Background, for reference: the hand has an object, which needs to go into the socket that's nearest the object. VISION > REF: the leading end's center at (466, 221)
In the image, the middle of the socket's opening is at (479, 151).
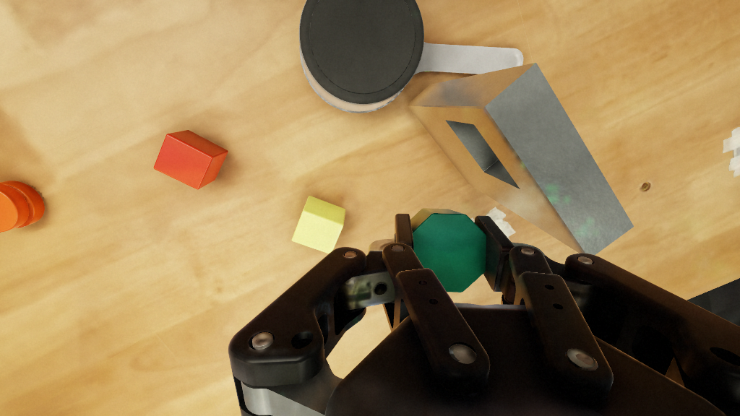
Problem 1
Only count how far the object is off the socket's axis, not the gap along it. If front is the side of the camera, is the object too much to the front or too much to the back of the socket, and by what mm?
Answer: Too much to the front, 3.7 mm.
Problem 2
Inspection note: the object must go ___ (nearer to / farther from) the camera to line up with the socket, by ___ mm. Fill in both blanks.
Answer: Farther from, 3.7 mm
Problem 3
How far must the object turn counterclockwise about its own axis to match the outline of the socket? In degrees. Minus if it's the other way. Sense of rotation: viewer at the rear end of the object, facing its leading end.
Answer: -16
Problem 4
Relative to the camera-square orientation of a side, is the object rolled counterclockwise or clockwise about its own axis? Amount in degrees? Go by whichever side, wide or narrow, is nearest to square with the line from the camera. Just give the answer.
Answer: 15 degrees clockwise
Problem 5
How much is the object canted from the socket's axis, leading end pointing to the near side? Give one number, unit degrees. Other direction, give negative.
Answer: -3
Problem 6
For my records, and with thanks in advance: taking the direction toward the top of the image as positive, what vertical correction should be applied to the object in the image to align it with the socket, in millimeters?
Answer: +24.1 mm
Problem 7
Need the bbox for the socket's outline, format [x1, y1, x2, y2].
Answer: [444, 119, 520, 189]
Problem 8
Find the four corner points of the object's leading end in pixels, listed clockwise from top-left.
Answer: (447, 206), (464, 211), (491, 240), (469, 229)
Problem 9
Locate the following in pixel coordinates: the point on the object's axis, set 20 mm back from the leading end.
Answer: (439, 247)
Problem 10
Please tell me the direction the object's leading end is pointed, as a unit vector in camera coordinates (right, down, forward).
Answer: [0.72, -0.70, -0.07]
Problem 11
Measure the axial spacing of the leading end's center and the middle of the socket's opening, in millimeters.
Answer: 29.4
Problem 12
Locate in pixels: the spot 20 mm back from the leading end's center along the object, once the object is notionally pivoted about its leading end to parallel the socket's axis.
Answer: (437, 245)
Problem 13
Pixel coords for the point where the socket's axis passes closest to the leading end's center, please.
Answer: (436, 187)
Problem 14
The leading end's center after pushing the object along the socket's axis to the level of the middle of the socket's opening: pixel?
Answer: (512, 185)
